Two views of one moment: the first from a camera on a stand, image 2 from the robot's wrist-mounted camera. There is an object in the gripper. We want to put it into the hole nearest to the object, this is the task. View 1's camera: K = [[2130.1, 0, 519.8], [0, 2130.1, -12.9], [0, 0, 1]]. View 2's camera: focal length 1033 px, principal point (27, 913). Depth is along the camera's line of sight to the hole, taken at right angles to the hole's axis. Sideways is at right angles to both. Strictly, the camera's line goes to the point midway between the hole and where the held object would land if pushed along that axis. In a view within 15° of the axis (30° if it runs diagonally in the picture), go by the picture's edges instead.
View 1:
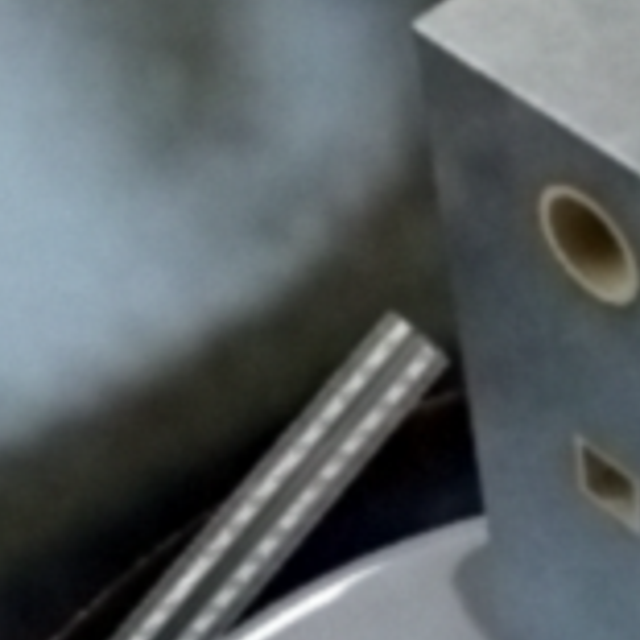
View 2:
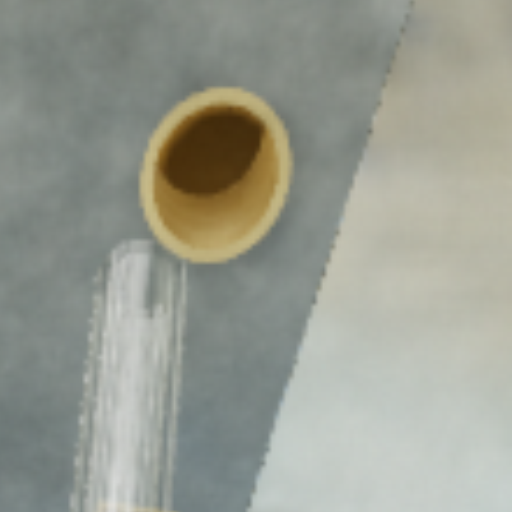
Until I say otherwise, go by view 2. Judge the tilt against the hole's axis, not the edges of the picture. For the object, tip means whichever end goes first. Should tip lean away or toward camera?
away
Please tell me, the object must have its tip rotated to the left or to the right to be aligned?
To the left.
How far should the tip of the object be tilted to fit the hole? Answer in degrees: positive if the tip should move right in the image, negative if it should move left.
-7°
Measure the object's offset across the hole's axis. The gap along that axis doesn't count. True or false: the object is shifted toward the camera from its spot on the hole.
False
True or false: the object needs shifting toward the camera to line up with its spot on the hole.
True
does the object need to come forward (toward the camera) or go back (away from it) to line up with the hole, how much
forward, 1 mm
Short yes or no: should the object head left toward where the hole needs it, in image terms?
No
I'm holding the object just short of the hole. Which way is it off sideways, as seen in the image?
Left.
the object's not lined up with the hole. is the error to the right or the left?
to the left
